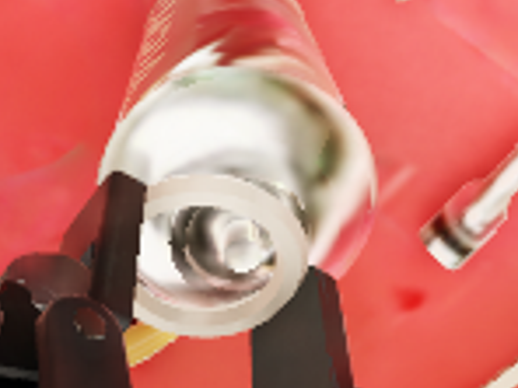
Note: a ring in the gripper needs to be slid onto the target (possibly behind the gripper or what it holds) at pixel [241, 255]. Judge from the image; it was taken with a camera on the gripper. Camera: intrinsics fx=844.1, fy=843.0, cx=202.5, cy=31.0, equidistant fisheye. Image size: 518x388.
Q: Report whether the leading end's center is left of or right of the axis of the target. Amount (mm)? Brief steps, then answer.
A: Leading end at (202, 251), target at (241, 255)
Gap along the axis ≈ 5.8 mm
Pushed straight on, it lands at (202, 237)
Its miss has a component of 38.7 px left
Scale that way ≈ 4.93 px/mm
Offset = 38.7 / 4.93 = 7.8 mm
So: left, 7.8 mm
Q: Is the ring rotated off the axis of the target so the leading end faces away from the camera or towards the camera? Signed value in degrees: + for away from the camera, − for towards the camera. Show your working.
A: If it were straight, the ring would be seen about 29° from end-on
It's seen about 42° from end-on
Its tail end leans 42 - 29 = 13° away from the camera, so its leading end points towards the camera
So: -13
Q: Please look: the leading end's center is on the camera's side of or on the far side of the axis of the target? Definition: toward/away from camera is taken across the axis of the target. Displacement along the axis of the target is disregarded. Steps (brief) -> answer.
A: Leading end at (202, 251), target at (241, 255)
Gap along the axis ≈ 5.8 mm
Pushed straight on, it lands at (202, 237)
Its miss has a component of 19.6 px towards the camera
Scale that way ≈ 4.27 px/mm
Offset = 19.6 / 4.27 = 4.6 mm
So: camera's side
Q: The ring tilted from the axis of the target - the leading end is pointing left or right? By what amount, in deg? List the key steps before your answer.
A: Leading end at (202, 251)
10 mm back along its center line: (201, 286)
If it were straight, that would be at (202, 276)
The difference has a component of 1.2 px left
At about 5.39 px/mm, that's 1.2 / 5.39 = 0.2 mm
Its tail end leans asin(0.2 / 10) = 1° that way, so its leading end points right
So: right, 1 degree
